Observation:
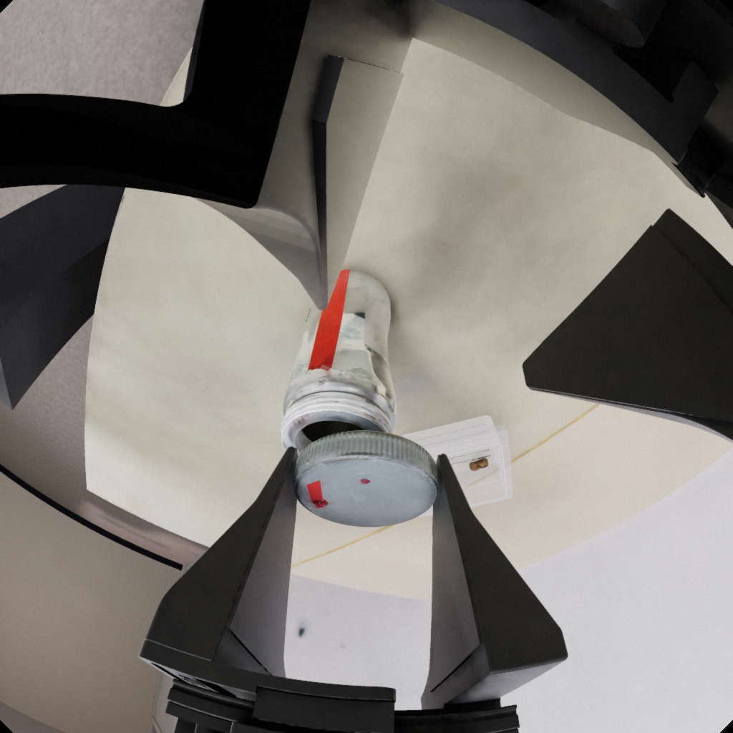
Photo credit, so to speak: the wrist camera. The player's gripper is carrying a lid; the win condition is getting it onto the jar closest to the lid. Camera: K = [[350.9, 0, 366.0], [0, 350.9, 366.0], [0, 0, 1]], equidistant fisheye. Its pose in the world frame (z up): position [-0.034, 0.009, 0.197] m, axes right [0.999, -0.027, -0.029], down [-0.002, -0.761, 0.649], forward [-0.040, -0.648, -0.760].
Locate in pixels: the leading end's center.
[366, 474]
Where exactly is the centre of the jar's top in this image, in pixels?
[335, 446]
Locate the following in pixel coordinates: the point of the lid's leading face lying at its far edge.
[361, 506]
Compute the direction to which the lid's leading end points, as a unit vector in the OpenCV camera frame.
[0.03, -0.63, 0.77]
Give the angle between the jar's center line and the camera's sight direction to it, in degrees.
54
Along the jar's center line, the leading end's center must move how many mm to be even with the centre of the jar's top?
14.2 mm
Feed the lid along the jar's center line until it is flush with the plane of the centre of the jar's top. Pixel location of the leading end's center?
[367, 444]
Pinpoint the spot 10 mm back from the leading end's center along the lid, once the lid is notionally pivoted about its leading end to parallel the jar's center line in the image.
[365, 497]
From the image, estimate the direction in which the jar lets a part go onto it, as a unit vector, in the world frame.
[0.00, 0.00, -1.00]
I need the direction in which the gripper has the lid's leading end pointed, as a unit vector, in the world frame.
[0.00, -0.02, -1.00]
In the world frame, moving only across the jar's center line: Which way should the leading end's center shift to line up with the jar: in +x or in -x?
-x
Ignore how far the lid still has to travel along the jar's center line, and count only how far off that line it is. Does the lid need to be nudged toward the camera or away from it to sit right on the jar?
Away from it
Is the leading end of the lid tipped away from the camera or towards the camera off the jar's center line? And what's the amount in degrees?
1 degree away
